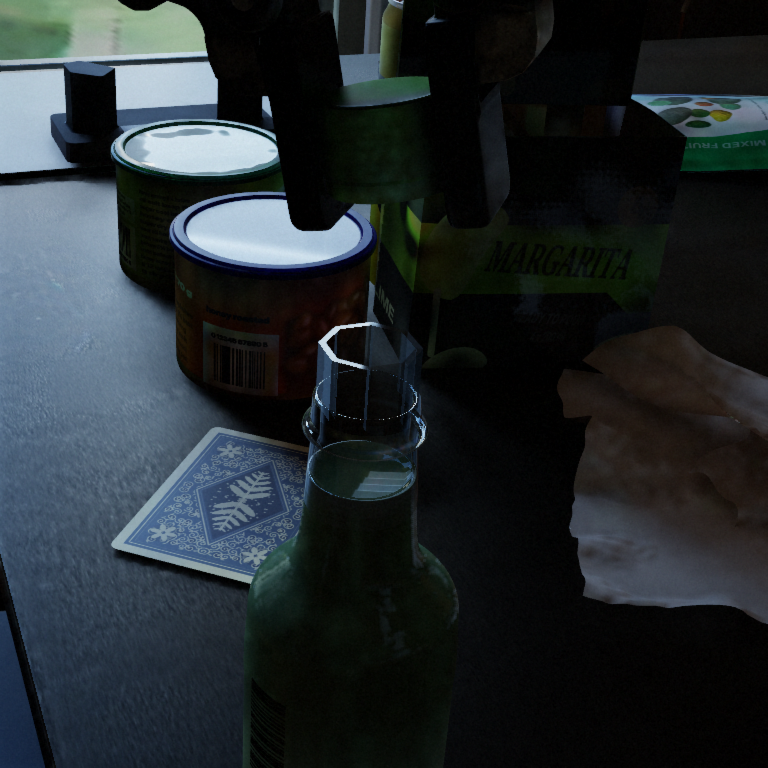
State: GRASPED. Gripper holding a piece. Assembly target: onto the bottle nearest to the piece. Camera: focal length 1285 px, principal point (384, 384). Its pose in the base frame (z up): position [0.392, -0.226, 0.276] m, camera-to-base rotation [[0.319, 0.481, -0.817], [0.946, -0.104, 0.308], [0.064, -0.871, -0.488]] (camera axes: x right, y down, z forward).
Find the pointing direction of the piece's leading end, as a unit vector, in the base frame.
[0.14, 0.14, -0.98]
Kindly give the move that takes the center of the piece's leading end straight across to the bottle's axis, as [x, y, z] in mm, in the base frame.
[5.4, -4.6, 0.0]
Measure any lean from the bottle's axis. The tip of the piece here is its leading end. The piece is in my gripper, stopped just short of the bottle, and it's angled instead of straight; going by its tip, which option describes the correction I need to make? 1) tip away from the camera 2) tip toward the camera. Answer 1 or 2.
1
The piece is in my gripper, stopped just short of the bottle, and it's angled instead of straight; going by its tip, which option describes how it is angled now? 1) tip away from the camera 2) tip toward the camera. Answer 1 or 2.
2
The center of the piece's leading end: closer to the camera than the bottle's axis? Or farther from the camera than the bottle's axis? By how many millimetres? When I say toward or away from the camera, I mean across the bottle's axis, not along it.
farther, 6.7 mm
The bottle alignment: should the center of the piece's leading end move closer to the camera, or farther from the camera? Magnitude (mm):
closer, 6.7 mm
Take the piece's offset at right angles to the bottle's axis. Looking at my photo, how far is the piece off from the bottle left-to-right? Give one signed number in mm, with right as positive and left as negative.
+2.5 mm
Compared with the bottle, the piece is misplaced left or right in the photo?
Right
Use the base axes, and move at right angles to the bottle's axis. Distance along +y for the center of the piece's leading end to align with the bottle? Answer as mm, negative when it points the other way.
-4.6
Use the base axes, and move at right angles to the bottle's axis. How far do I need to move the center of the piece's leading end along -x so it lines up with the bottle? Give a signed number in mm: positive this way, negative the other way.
-5.4
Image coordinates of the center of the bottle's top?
(370, 345)
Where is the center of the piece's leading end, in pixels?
(394, 184)
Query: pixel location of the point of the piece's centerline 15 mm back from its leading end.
(385, 105)
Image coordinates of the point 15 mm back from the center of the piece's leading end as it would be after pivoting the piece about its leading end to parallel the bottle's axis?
(400, 107)
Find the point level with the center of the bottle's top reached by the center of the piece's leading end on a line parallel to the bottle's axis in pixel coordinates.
(384, 330)
